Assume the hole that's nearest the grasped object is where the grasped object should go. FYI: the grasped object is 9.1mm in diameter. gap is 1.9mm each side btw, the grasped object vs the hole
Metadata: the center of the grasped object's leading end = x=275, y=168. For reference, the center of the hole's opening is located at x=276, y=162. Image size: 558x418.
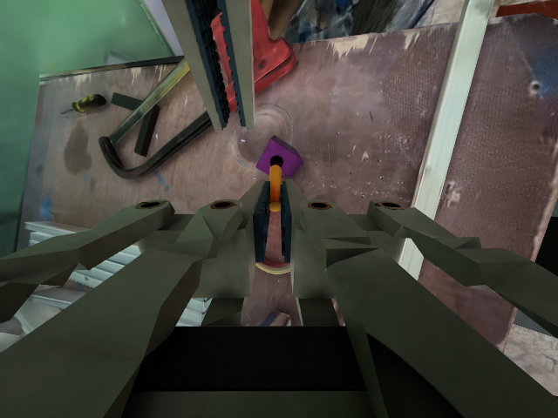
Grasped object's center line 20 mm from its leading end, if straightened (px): x=273, y=176
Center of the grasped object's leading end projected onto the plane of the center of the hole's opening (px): x=277, y=160
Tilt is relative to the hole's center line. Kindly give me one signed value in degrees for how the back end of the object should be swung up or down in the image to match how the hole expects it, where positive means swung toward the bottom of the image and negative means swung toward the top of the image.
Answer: -15°
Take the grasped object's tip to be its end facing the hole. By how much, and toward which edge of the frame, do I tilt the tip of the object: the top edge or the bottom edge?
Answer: 15° toward the bottom edge
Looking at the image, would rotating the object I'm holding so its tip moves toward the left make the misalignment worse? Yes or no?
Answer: Yes
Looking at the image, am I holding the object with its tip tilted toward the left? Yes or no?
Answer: Yes
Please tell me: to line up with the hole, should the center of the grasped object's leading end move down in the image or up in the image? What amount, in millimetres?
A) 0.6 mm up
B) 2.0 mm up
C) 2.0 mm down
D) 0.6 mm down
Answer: C
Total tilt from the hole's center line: 16°
